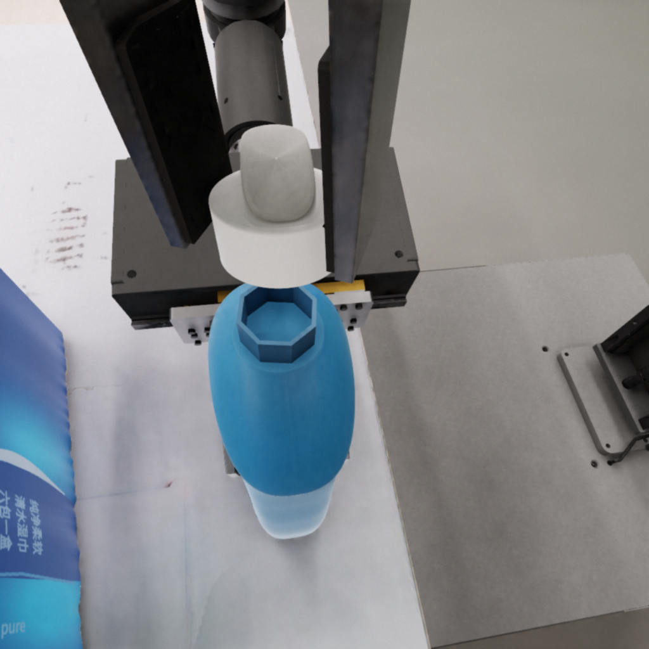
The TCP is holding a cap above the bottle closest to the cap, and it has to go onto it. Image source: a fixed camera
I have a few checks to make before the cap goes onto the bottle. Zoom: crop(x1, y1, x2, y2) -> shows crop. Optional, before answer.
crop(120, 110, 410, 400)
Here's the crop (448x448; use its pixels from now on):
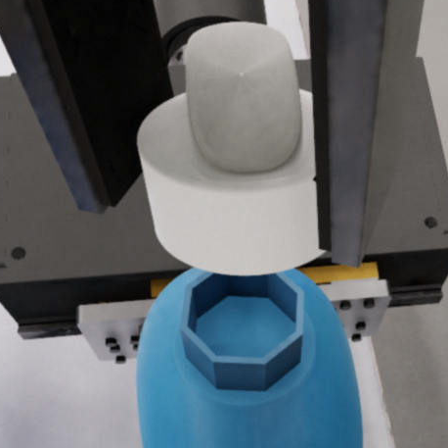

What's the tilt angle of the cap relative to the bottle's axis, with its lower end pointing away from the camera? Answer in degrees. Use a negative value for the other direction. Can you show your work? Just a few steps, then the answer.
If it were straight, the cap would be seen about 39° from end-on
It's seen about 56° from end-on
Its upper end leans 56 - 39 = 17° farther from the camera, so its lower end points closer to the camera
Answer: -17

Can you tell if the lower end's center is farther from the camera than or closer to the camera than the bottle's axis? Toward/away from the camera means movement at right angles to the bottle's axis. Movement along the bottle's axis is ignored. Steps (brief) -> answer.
Lower end at [250, 215], bottle at [243, 309]
Gap along the axis ≈ 31.6 mm
Pushed straight on, it lands at [253, 314]
Its miss has a component of 5.6 px closer to the camera
Scale that way ≈ 4.16 px/mm
Offset = 5.6 / 4.16 = 1.3 mm
Answer: Closer
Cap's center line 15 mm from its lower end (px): [245, 133]
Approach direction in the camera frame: [-0.06, 0.50, 0.86]
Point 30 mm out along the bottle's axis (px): [237, 216]
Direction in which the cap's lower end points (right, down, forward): [-0.01, 0.73, 0.69]
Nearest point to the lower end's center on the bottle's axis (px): [237, 210]
